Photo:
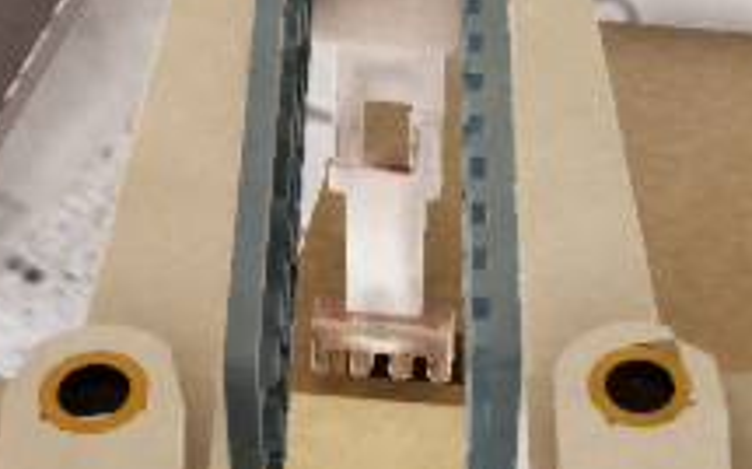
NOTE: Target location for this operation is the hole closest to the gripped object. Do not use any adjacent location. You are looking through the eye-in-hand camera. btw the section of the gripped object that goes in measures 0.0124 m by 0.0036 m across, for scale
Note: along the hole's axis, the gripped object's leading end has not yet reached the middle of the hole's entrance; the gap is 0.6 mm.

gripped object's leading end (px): x=382, y=367
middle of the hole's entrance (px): x=426, y=356
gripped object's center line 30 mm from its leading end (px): x=387, y=88
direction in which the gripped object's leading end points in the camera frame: [-0.08, 0.86, 0.51]
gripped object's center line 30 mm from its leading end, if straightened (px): x=385, y=88
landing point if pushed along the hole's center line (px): x=382, y=372
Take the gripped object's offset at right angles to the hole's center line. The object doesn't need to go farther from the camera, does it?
Yes, it does.
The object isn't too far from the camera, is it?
No, it isn't.
